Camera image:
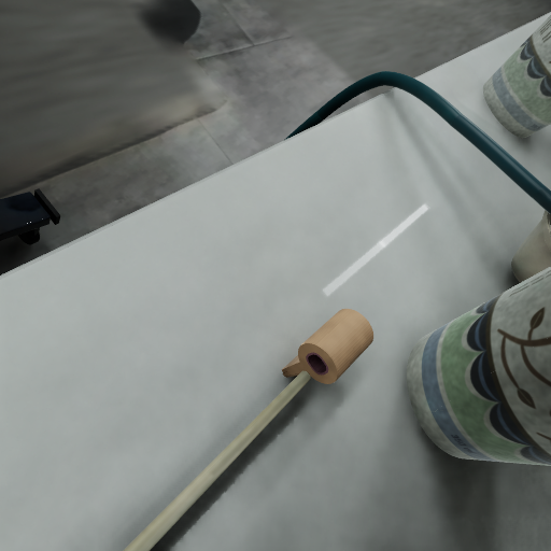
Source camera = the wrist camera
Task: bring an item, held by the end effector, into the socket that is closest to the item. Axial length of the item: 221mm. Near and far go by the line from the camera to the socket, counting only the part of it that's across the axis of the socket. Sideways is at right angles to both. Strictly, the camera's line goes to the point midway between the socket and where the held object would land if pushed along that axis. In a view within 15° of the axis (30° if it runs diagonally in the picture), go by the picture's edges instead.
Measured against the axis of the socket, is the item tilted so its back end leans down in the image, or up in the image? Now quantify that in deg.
1° down
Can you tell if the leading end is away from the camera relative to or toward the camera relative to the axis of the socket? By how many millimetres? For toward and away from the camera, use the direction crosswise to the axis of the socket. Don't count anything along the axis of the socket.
7 mm away
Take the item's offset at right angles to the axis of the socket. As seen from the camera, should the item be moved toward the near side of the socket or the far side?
near
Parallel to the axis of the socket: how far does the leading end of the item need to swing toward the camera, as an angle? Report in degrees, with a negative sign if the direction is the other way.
-4
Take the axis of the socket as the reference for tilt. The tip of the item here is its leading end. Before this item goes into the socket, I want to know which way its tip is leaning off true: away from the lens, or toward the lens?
Toward the lens
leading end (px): (307, 374)
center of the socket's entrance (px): (317, 363)
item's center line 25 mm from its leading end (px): (260, 422)
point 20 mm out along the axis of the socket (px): (280, 399)
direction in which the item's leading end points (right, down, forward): [0.65, -0.51, 0.57]
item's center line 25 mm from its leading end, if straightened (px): (260, 419)
